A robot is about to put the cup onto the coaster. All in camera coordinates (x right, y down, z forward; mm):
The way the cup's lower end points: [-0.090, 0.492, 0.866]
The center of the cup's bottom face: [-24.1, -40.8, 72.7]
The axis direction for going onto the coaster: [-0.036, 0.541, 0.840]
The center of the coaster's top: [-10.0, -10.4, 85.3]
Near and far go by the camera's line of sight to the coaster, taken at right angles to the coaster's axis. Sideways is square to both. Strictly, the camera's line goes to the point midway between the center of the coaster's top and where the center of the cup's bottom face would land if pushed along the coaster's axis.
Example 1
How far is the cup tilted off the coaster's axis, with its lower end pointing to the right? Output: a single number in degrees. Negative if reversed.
-2

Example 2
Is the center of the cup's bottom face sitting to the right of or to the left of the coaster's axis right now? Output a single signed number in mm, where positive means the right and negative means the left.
-10.4

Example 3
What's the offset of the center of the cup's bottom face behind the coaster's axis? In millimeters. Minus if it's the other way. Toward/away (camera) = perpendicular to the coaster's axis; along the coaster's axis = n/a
+21.7

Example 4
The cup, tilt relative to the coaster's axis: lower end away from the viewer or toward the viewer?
away
